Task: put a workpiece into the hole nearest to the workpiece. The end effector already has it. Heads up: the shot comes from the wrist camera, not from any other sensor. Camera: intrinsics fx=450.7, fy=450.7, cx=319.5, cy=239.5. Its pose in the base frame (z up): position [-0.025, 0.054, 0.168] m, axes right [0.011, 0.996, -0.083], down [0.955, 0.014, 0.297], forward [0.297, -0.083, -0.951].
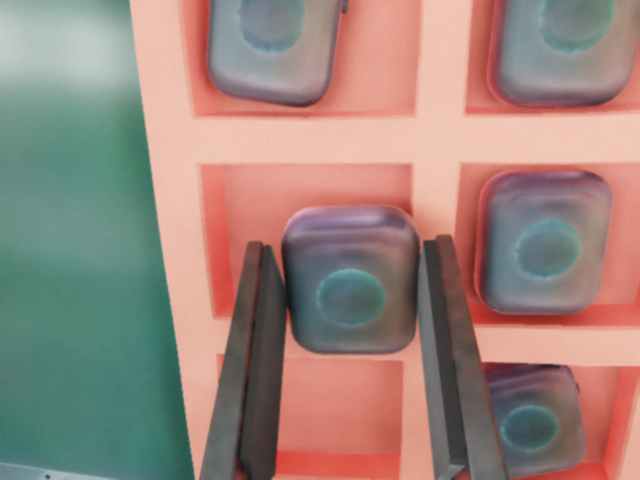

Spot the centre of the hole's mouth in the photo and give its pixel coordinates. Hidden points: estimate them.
(306, 247)
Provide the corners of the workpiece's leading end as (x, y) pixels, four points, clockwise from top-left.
(282, 205), (417, 202), (412, 334), (296, 334)
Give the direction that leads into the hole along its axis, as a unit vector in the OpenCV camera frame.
[0.08, -0.30, 0.95]
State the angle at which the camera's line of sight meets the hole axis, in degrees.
19°
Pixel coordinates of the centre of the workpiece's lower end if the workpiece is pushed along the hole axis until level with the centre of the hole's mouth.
(352, 263)
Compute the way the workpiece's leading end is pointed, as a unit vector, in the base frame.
[-0.20, 0.00, -0.98]
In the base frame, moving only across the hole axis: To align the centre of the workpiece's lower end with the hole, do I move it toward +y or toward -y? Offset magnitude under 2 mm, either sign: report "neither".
-y
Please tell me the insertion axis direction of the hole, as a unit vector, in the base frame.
[0.00, 0.00, -1.00]
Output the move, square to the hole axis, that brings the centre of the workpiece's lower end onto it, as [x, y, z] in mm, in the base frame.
[-5.4, -15.0, 0.0]
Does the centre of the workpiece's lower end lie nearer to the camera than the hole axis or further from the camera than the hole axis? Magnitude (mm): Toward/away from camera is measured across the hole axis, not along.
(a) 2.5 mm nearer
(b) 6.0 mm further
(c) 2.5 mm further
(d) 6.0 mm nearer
c
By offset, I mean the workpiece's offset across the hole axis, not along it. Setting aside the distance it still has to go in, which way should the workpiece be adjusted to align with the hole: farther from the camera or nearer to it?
Nearer
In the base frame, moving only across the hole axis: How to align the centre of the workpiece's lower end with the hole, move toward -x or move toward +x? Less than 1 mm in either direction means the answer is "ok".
-x
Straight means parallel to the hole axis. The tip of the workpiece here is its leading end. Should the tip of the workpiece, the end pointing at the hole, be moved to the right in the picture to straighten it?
Yes
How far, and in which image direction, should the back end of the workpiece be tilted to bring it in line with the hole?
2° to the left
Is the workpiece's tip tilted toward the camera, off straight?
Yes.
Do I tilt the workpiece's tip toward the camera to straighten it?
No.
